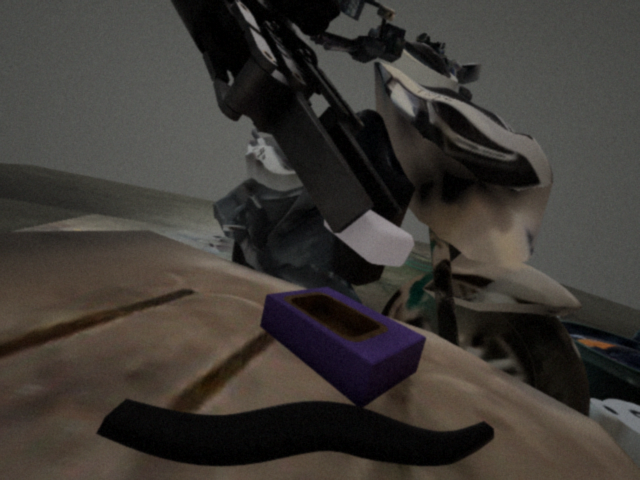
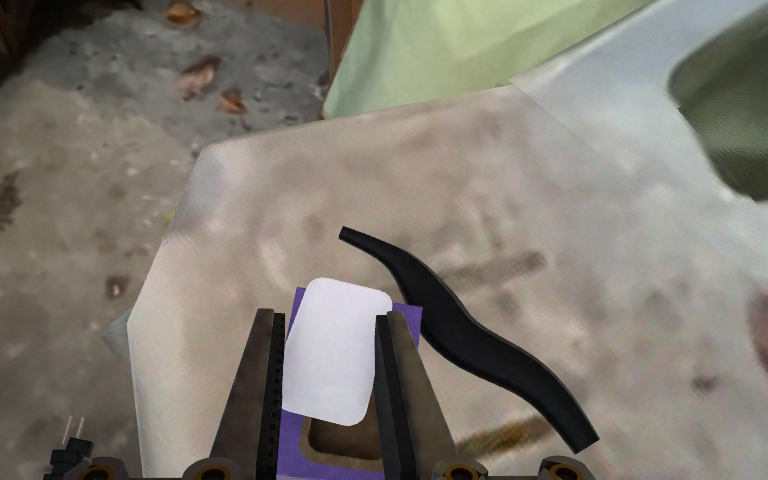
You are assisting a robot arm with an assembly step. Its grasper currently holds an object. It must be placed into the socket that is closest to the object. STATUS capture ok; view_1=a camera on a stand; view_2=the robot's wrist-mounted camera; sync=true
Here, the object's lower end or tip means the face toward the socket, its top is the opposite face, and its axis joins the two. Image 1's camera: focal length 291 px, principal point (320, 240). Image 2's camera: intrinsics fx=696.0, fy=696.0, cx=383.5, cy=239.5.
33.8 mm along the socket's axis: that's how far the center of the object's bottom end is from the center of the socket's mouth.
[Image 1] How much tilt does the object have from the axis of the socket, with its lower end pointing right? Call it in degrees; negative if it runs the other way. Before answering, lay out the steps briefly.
Lower end at (359, 245)
10 mm back along its center line: (369, 227)
If it were straight, that would be at (364, 226)
The difference has a component of 4.6 px right
At about 2.1 px/mm, that's 4.6 / 2.1 = 2.2 mm
Its top leans asin(2.2 / 10) = 13° that way, so its lower end points left
Answer: -13
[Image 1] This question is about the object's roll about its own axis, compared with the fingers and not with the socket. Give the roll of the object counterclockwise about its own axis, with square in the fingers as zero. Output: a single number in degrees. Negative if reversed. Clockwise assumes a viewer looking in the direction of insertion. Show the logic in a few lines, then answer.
Across its lower end, its midline runs from (336, 227) to (387, 267)
Square in the fingers, that would run from (330, 227) to (393, 267)
So it's rolled about 15° clockwise
Answer: -15
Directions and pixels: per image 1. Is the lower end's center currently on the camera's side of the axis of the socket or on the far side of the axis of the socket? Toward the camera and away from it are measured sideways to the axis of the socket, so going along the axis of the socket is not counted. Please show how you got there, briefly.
Image 1: lower end at (359, 245), socket at (334, 312)
Image 2: lower end at (333, 362), socket at (354, 394)
Let g be the gap along the axis, d the offset away from image 1's camera, and s the offset to the right in image 1
s ≈ 4.5 mm
In image 1 it looks 34.0 mm out along the axis: 0.93 g + 0.37 d - 0.01 s = 34.0
In image 2 it looks -8.4 mm across the axis (right is positive): -0.76 d - 0.65 s = -8.4
Solving: g = 33.7 mm, d = 7.2 mm
Answer: far side
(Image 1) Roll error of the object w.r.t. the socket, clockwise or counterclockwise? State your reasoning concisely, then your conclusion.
Across its lower end, its midline runs from (336, 227) to (387, 267)
Matched to the socket, that would run from (334, 227) to (390, 267)
So it's rolled about 6° clockwise
Answer: clockwise
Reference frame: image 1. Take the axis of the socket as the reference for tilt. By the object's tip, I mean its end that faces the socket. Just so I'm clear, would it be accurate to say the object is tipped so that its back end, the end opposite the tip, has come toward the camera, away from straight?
Yes
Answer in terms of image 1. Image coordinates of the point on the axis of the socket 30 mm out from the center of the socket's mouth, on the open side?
(348, 253)
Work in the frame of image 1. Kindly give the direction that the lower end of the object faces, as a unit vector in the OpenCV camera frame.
[-0.40, 0.87, 0.30]
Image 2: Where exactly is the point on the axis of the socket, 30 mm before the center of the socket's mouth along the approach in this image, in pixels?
(361, 369)
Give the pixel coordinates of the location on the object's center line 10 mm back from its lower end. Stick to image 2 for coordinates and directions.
(335, 343)
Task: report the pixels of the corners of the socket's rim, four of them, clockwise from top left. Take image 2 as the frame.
(325, 332), (401, 344), (386, 462), (304, 450)
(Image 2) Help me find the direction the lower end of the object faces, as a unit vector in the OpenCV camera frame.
[-0.11, 0.66, 0.74]
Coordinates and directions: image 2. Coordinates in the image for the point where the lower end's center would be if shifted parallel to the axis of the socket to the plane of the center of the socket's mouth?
(330, 392)
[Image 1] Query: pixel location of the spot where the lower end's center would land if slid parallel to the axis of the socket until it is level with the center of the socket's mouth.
(344, 309)
